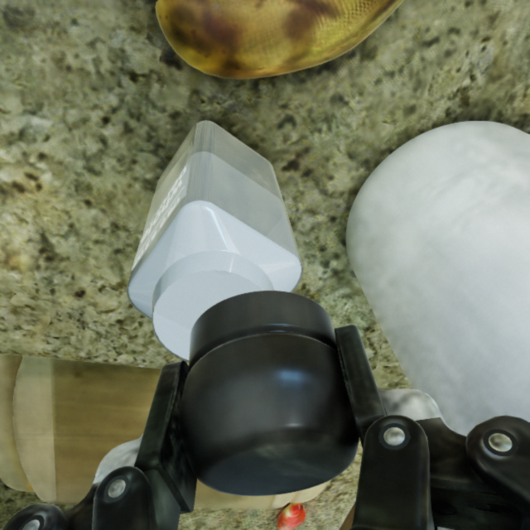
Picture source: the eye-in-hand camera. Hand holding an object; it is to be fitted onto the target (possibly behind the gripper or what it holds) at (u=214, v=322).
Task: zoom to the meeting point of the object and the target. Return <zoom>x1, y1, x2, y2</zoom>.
<zoom>140, 210, 460, 530</zoom>
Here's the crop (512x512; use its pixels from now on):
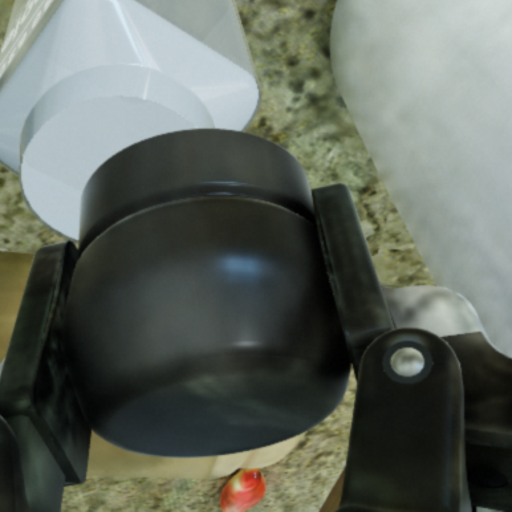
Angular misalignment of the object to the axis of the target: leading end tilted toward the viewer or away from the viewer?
toward
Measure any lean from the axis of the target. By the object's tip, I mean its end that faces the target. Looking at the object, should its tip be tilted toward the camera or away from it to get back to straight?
away
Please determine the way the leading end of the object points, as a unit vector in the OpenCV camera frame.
[-0.10, -0.72, 0.69]
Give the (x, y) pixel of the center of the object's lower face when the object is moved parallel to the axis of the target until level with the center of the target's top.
(192, 180)
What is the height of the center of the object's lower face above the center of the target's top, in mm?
6.9 mm
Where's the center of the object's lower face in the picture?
(195, 201)
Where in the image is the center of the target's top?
(119, 179)
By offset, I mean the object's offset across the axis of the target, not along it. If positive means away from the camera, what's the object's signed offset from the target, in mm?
+1.7 mm
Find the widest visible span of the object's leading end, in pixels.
229 px
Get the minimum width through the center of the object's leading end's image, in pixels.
133 px
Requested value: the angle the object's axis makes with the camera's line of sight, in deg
55.3°
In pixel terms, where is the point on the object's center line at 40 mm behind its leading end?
(218, 398)
